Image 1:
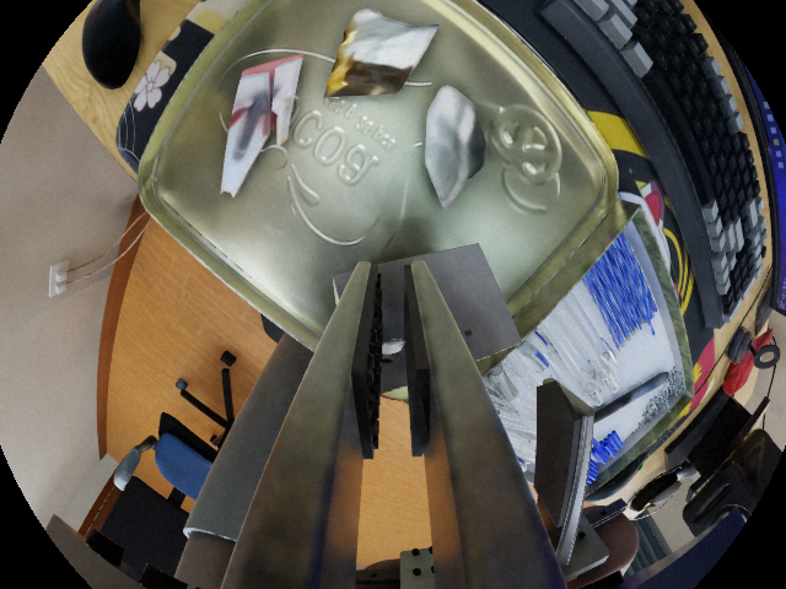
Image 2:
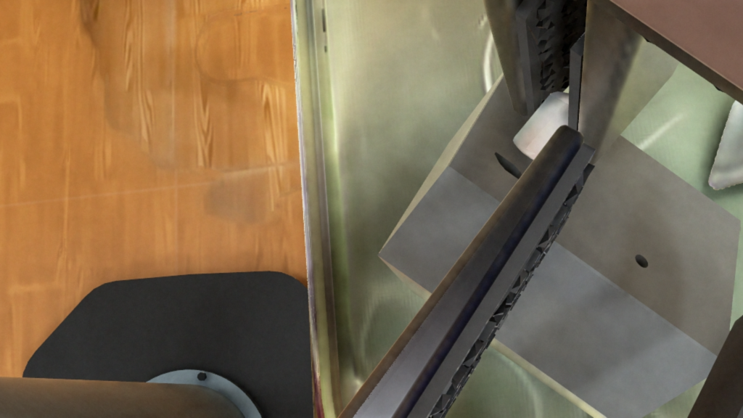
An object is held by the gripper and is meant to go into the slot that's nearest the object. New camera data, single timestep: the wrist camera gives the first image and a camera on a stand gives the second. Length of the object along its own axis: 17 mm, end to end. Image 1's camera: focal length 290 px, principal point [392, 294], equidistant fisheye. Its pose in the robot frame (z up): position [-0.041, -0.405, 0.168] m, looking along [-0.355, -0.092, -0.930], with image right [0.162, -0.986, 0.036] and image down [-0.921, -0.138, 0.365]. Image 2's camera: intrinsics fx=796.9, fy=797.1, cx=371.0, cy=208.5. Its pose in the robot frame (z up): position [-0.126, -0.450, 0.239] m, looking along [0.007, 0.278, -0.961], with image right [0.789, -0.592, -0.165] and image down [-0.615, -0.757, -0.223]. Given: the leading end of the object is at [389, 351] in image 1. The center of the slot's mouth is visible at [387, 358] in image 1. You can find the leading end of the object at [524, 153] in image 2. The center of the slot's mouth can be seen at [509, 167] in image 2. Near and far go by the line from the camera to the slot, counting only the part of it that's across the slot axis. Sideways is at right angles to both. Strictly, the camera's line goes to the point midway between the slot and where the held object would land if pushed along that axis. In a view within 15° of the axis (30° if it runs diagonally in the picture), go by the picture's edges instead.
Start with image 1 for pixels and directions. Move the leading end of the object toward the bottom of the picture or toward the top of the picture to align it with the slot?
down
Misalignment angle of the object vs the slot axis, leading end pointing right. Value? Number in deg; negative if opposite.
1
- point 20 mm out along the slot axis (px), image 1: [396, 347]
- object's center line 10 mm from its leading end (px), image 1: [392, 346]
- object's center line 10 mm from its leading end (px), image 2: [552, 119]
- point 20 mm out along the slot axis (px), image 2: [568, 100]
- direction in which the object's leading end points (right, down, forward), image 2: [-0.41, 0.60, 0.69]
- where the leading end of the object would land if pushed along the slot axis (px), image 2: [514, 164]
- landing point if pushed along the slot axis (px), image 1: [387, 353]
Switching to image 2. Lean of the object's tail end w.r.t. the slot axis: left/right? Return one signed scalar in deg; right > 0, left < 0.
-1
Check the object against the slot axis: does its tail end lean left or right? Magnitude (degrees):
left, 1°
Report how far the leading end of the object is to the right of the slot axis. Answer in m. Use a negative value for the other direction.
0.0003
